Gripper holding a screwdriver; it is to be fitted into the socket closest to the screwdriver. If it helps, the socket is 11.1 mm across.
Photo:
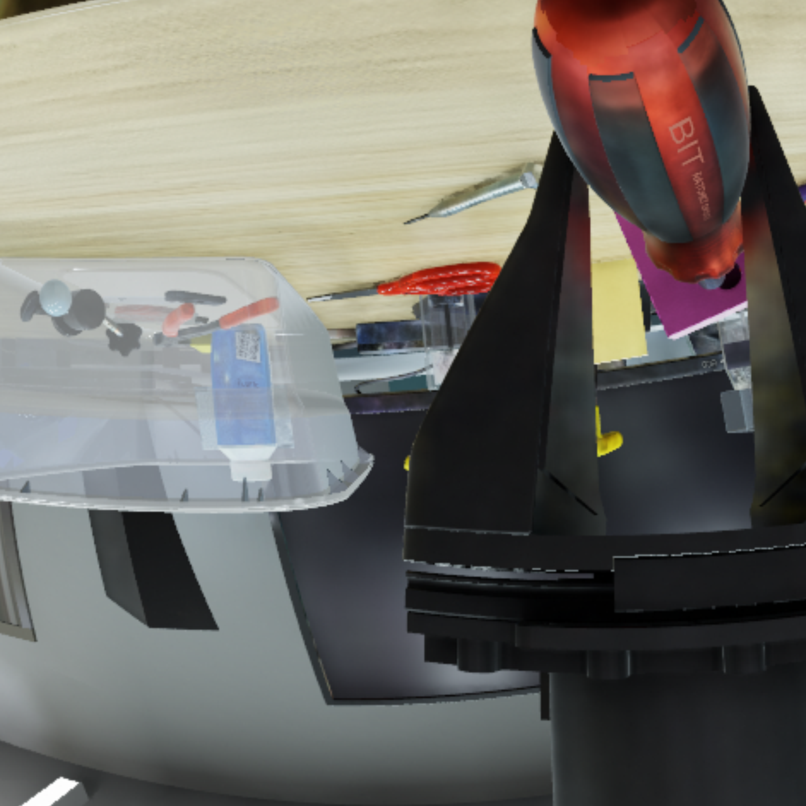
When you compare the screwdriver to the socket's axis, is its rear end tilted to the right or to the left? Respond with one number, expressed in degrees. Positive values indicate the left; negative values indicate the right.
0
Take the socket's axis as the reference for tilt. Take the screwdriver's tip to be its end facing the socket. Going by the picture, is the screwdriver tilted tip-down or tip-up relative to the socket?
tip-down
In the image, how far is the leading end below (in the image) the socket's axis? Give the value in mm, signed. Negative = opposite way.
2.1
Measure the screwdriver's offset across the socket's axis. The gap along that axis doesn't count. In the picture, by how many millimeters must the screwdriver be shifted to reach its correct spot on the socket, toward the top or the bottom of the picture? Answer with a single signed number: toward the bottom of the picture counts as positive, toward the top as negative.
-2.1 mm
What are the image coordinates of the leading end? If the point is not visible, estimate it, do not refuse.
(710, 275)
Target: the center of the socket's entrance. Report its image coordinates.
(726, 274)
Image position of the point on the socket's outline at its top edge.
(725, 259)
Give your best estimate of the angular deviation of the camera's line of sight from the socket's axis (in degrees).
8 degrees
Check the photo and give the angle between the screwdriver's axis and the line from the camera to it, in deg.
14 degrees
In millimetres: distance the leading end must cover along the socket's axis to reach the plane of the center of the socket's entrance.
Unclear from nearly end-on: roughly 0 to 19 mm. A side view would settle it.
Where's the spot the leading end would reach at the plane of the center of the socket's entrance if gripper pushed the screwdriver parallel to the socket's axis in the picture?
(713, 280)
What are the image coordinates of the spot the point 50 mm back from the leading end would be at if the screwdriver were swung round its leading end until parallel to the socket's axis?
(697, 251)
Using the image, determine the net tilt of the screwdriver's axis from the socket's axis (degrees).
5 degrees
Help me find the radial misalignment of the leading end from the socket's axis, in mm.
5.2 mm
